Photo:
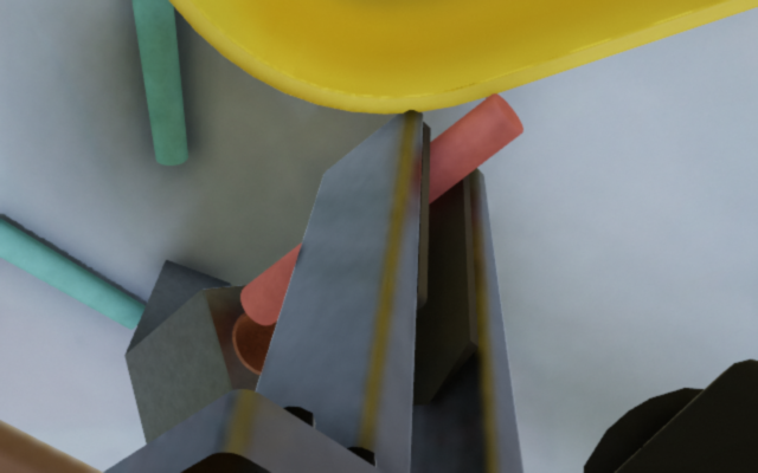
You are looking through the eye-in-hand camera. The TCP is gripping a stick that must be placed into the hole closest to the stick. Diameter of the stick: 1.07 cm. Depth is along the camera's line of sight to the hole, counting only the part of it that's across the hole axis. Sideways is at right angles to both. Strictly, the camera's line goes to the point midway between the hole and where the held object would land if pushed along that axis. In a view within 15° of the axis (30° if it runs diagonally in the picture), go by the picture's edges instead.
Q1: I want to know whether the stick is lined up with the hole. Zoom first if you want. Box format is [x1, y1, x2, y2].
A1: [160, 220, 370, 430]
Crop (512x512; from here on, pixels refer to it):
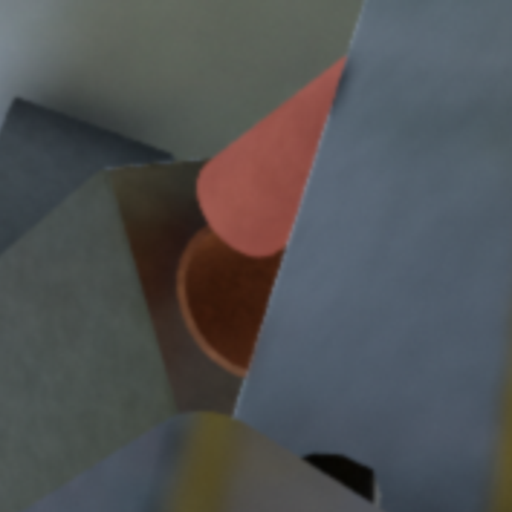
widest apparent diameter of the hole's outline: 156 px
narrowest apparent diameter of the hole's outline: 126 px
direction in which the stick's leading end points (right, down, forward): [-0.72, 0.54, 0.44]
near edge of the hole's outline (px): [202, 336]
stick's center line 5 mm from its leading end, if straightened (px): [267, 189]
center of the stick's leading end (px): [239, 209]
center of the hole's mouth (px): [255, 297]
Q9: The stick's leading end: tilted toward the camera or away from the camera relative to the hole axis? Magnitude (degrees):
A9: toward, 14°
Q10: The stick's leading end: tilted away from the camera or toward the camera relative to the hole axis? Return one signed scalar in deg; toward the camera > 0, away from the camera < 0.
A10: 14
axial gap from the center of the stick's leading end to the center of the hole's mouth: 5.7 mm
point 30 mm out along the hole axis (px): [436, 176]
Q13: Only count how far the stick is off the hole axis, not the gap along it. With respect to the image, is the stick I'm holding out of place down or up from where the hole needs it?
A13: up
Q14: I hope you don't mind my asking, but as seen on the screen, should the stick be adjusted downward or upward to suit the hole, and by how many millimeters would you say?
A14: Downward, 7.8 mm
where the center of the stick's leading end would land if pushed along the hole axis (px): [209, 231]
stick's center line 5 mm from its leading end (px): [273, 183]
